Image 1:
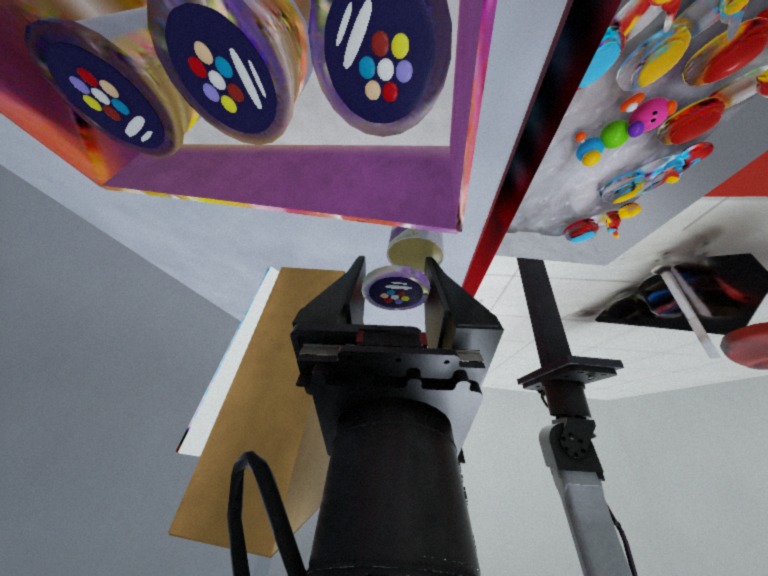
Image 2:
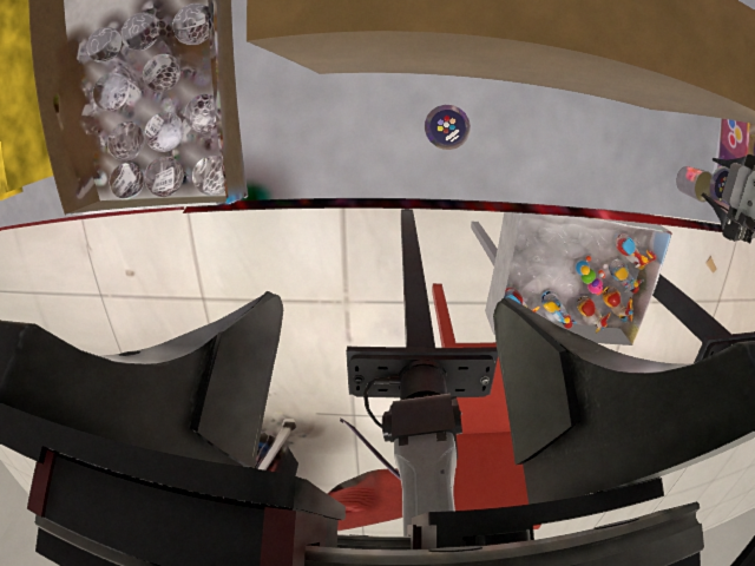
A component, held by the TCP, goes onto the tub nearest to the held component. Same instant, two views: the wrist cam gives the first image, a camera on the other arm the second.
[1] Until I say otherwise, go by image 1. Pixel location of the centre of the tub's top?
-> (414, 257)
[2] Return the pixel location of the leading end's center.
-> (395, 287)
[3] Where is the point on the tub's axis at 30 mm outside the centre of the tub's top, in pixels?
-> (412, 290)
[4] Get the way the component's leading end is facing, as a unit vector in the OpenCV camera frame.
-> [0.05, -0.81, 0.58]
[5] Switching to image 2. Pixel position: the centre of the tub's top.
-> (705, 186)
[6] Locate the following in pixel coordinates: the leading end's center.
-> (720, 183)
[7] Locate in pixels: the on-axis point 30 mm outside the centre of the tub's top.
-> (719, 192)
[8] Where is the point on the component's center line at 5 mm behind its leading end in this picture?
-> (723, 184)
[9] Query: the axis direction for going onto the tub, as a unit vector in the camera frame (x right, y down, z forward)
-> [0.04, -0.43, 0.90]
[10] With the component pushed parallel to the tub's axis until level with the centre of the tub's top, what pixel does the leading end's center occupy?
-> (706, 178)
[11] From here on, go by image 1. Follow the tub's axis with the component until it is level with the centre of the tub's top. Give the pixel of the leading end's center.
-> (399, 255)
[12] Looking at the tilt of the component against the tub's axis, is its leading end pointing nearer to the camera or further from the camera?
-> further
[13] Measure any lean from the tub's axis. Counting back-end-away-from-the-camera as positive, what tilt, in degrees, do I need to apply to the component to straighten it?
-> 4 degrees
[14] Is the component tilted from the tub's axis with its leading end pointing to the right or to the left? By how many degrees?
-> 4 degrees left
